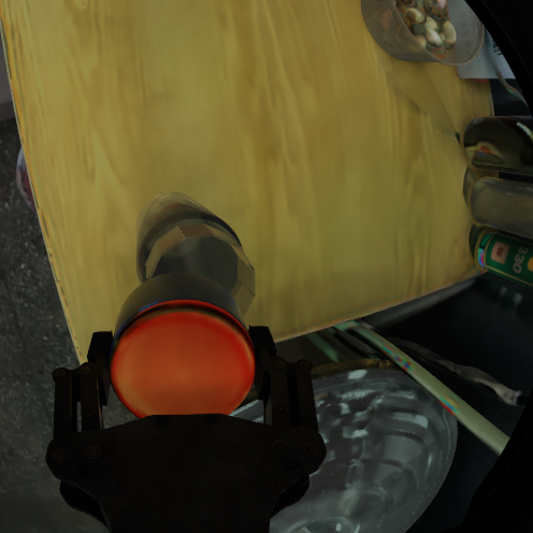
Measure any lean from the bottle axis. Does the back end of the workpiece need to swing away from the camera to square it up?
Yes

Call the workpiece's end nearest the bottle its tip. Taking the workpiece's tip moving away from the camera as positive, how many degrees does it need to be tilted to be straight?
-2.4°

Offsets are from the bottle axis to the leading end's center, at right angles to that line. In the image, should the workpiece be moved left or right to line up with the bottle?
Right

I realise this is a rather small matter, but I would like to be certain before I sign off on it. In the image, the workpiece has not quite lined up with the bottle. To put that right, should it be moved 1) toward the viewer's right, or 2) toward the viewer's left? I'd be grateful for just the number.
1

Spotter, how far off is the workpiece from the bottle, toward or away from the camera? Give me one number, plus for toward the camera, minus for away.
-14.4 mm

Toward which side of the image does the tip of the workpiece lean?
Right

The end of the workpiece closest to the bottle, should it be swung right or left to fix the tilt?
It should be swung left.

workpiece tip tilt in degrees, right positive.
3.6
